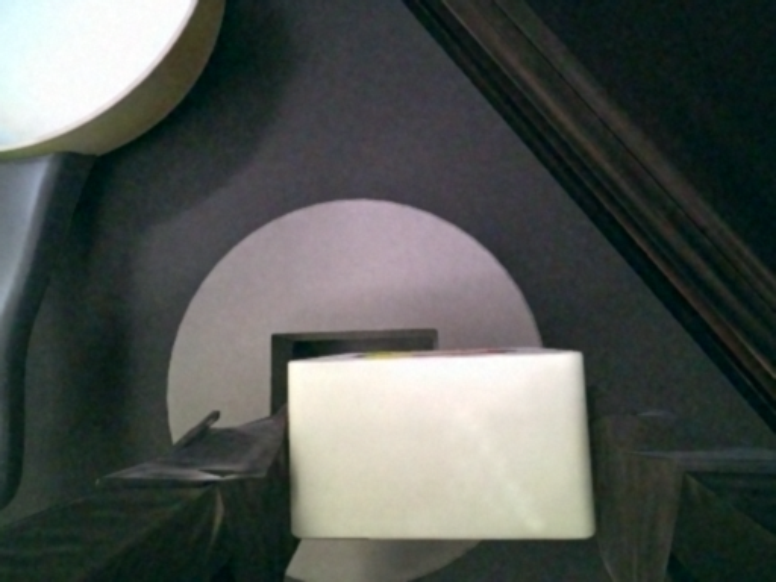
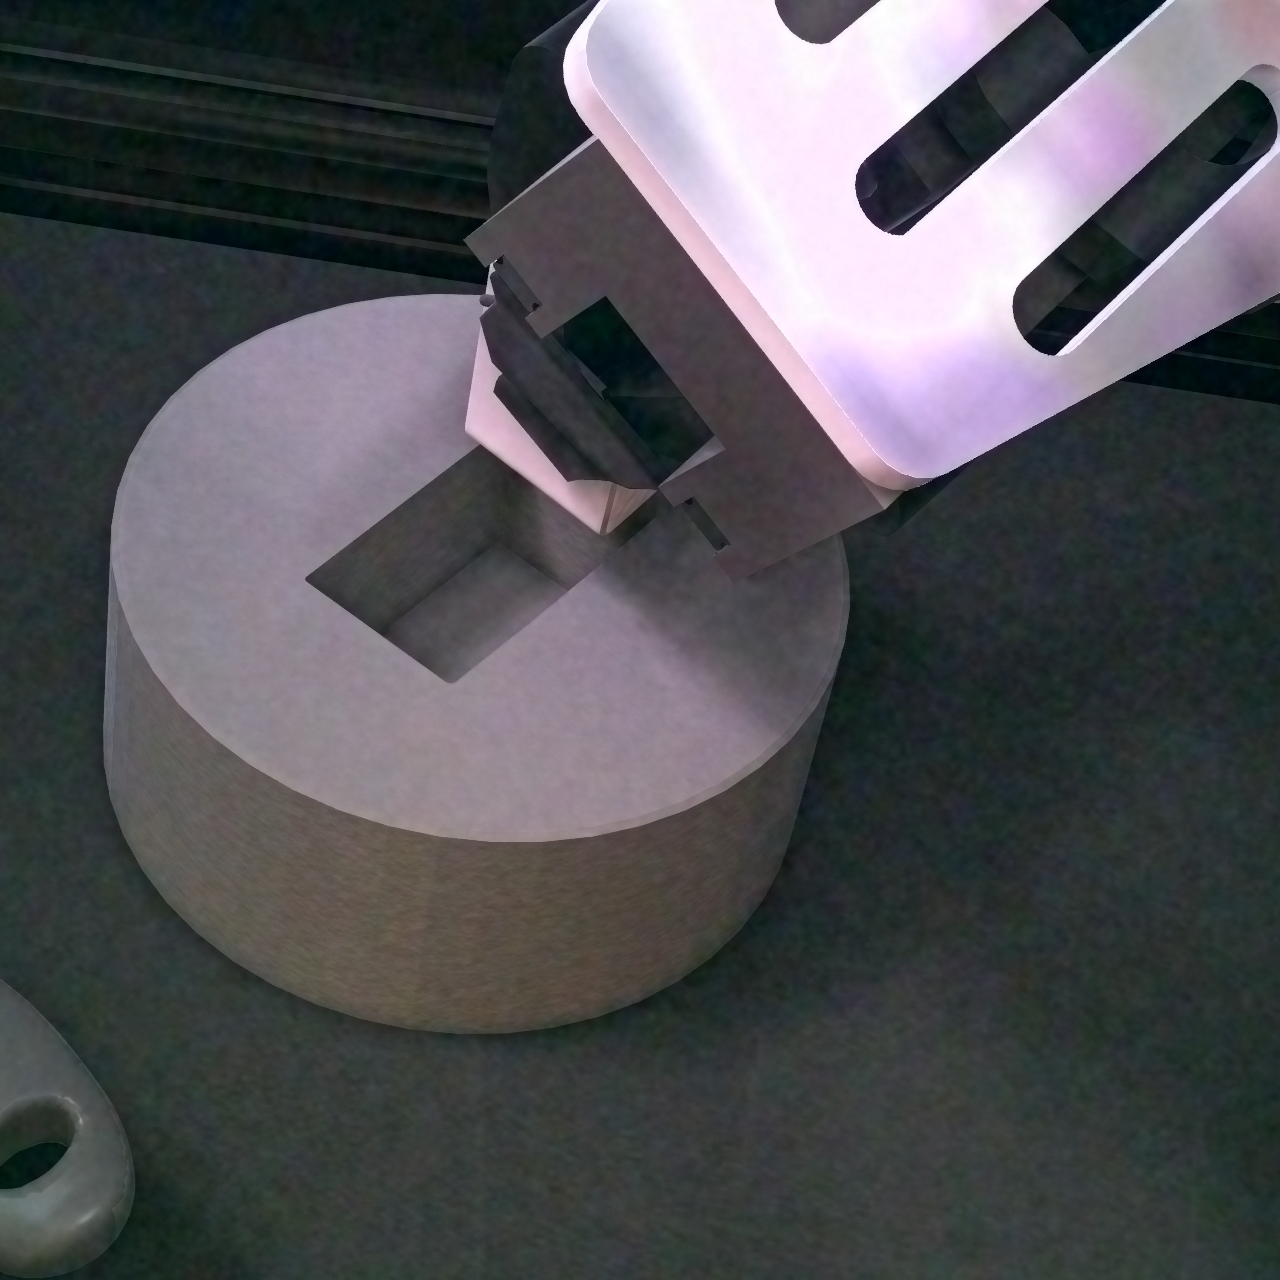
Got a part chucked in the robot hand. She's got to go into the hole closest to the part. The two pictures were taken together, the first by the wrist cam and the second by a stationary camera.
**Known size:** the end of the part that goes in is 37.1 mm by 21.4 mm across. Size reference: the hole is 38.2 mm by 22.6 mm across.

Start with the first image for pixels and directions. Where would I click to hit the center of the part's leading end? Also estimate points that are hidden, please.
(441, 404)
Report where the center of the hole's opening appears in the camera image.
(354, 380)
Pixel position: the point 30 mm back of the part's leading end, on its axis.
(438, 435)
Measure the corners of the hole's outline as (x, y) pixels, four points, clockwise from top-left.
(271, 333), (437, 328), (442, 430), (270, 435)
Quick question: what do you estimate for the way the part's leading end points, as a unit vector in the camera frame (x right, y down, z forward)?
[0.12, 0.09, 0.99]
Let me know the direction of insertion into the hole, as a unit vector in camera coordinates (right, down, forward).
[0.04, 0.17, 0.98]
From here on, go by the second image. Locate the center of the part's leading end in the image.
(632, 403)
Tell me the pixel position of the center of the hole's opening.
(485, 546)
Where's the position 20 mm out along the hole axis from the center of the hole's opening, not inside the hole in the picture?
(504, 425)
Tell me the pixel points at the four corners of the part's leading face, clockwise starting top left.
(461, 438), (662, 270), (797, 369), (599, 544)
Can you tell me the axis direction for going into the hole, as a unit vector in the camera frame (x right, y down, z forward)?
[-0.14, 0.66, 0.74]
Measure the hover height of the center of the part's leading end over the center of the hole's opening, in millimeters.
14.6 mm
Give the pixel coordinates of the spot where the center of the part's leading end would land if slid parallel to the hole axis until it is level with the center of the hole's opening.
(615, 490)
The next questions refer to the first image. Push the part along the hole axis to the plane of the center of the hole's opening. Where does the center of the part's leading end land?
(436, 400)
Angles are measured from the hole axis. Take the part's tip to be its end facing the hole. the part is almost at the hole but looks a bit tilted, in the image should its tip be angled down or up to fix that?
its tip should be angled down.
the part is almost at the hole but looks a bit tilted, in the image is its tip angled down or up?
its tip is angled up.
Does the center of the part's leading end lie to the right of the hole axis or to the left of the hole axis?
right
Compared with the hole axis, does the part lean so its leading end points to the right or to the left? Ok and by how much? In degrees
right, 5 degrees
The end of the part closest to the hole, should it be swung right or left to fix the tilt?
It should be swung left.
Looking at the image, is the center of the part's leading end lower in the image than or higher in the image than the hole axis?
lower
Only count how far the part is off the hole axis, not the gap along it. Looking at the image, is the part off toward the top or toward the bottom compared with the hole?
It's off toward the bottom of the image.
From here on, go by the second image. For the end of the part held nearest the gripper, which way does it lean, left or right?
right
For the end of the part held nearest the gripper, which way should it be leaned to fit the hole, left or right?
left
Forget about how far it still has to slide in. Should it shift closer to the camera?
Yes
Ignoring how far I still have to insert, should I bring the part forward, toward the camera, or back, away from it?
I should bring it forward.
